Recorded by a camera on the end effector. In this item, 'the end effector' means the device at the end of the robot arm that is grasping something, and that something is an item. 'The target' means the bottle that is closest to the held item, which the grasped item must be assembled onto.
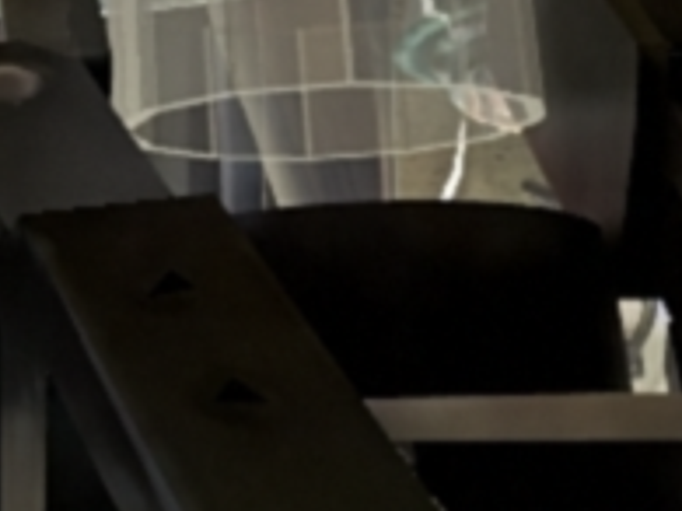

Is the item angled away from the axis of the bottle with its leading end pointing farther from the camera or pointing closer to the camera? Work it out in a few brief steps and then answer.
If it were straight, the item would be seen about 84° from end-on
It's seen about 80° from end-on
Its back end leans 84 - 80 = 4° closer to the camera, so its leading end points farther from the camera
Answer: Farther
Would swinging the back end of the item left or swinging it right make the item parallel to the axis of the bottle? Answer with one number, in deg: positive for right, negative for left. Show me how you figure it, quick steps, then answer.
Leading end at x=337, y=254
10 mm back along its center line: x=351, y=387
If it were straight, that would be at x=348, y=387
The difference has a component of 2.6 px right
At about 13.23 px/mm, that's 2.6 / 13.23 = 0.2 mm
Its back end leans asin(0.2 / 10) = 1° that way, so its leading end points left
Answer: -1
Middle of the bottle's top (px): x=326, y=125
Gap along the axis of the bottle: 10.8 mm
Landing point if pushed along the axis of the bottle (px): x=326, y=117
